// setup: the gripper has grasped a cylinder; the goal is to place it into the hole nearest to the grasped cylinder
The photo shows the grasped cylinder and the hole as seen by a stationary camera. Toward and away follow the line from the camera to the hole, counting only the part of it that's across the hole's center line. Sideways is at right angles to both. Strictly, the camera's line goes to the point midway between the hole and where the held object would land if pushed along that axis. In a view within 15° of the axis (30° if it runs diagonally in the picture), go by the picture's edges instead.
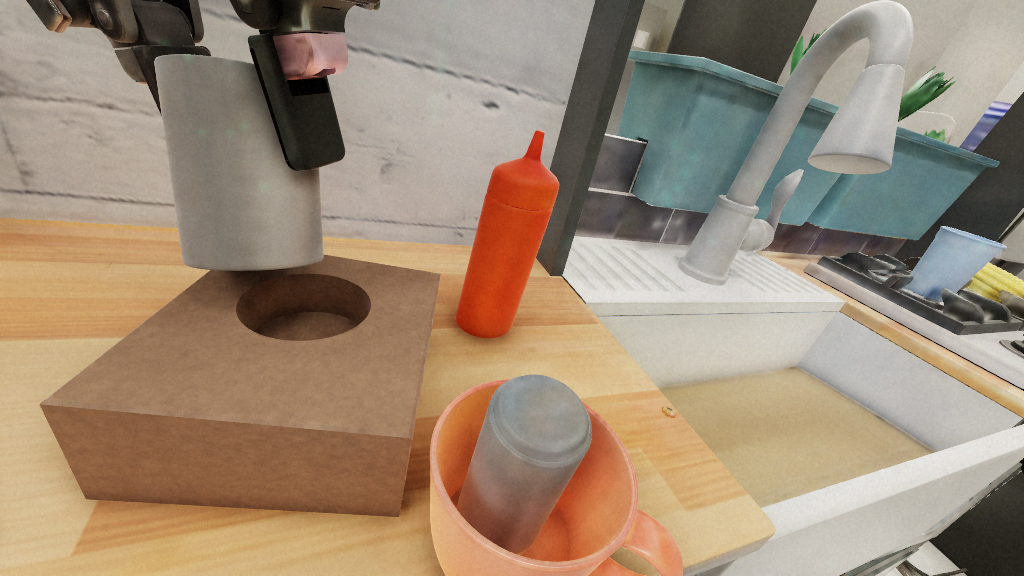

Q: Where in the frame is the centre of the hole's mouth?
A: (308, 303)
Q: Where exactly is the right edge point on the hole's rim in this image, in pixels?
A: (370, 299)
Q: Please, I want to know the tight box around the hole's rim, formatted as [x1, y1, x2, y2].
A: [236, 273, 371, 340]
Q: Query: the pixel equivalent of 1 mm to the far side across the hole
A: 1.5
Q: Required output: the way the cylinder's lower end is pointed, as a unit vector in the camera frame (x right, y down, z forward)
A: [-0.05, 0.97, 0.23]
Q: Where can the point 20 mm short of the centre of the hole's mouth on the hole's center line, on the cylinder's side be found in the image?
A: (306, 256)
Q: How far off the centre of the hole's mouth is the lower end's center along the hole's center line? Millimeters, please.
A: 11.6 mm
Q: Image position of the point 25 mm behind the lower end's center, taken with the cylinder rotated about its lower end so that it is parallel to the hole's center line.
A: (252, 194)
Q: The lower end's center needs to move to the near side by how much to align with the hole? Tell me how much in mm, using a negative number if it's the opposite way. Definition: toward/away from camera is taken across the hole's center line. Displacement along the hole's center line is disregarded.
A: 13.3
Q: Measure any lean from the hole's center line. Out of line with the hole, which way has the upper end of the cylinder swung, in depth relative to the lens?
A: Away from the lens
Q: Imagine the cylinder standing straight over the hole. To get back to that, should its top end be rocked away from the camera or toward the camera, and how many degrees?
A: Toward the camera, 19 degrees.
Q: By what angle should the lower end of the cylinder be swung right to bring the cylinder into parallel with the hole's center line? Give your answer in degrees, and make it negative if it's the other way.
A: -1
